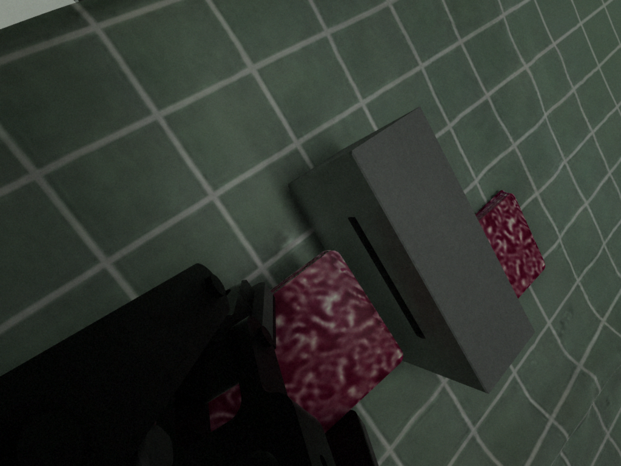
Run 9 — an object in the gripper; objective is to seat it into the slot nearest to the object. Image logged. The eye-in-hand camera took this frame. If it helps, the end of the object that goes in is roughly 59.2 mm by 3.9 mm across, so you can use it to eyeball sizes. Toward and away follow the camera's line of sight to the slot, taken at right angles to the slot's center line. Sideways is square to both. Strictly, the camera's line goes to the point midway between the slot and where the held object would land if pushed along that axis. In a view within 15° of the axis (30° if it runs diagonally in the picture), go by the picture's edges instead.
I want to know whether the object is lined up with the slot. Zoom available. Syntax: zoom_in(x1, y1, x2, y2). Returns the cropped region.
zoom_in(160, 110, 460, 410)
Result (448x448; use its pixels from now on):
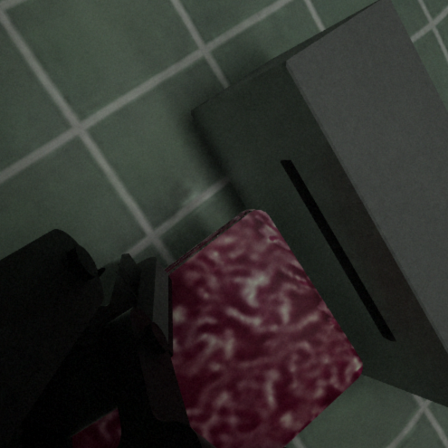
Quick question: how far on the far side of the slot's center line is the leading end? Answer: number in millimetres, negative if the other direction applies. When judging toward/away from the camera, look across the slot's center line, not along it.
5.4
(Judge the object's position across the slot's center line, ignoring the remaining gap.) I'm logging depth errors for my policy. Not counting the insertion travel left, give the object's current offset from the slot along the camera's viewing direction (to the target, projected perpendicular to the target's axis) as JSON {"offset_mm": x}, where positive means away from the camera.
{"offset_mm": 5.4}
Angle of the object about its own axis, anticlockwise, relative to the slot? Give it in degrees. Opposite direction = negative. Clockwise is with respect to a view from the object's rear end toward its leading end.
-3
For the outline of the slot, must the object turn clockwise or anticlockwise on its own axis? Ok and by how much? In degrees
Anticlockwise, 3°
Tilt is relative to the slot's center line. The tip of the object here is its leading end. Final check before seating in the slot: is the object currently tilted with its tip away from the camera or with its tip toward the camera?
It is tilted with its tip 9° toward the camera.
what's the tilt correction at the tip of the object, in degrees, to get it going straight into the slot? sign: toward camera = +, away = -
-9°
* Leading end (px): [314, 289]
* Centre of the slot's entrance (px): [339, 253]
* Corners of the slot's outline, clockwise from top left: [279, 160], [289, 158], [397, 342], [383, 338]
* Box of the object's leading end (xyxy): [260, 205, 364, 365]
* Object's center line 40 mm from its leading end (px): [197, 386]
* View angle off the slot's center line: 62°
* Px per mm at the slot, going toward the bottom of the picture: 3.8
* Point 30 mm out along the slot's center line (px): [260, 325]
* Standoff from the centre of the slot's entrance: 10.1 mm
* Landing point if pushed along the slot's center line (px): [339, 266]
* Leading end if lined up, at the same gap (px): [314, 276]
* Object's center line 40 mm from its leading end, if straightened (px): [203, 392]
